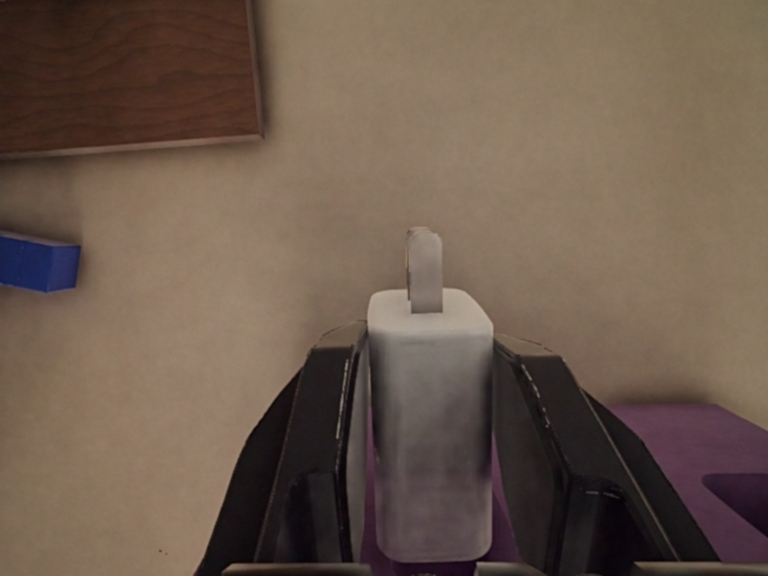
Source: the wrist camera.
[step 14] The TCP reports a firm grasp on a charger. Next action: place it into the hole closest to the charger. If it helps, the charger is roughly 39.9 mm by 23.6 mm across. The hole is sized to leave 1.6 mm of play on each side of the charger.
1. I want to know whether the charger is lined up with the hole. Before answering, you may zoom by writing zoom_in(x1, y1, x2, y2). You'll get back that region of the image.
zoom_in(220, 106, 690, 576)
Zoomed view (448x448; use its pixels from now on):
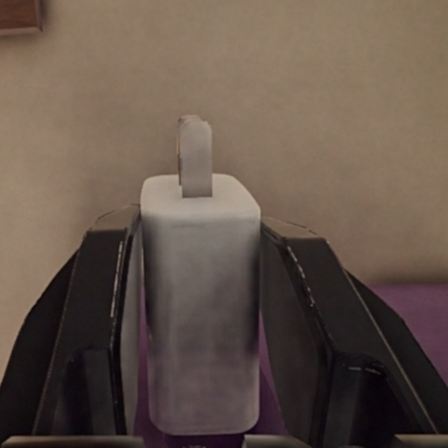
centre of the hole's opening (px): (216, 394)
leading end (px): (198, 375)
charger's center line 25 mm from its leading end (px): (195, 276)
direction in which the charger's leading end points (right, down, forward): [0.03, 0.98, 0.18]
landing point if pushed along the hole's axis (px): (198, 394)
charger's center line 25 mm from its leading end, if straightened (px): (197, 273)

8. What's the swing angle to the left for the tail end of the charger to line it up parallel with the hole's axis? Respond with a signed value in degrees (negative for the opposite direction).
-0.9

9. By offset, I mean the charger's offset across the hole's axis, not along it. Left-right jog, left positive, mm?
-4 mm

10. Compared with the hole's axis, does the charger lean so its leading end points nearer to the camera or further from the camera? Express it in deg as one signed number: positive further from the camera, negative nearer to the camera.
4.7

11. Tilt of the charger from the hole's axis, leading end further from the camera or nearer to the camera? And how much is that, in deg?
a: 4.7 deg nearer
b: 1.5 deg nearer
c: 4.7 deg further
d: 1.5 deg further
c

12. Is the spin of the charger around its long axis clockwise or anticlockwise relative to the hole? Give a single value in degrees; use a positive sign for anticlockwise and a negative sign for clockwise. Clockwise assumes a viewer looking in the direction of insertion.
0.7

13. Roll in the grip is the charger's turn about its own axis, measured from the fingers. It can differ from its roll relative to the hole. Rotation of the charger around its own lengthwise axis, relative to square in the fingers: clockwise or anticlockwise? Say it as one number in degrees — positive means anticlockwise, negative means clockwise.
1.8

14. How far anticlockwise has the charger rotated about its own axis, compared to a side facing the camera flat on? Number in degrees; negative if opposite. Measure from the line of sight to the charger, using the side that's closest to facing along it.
4.5
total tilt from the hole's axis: 4.8 deg
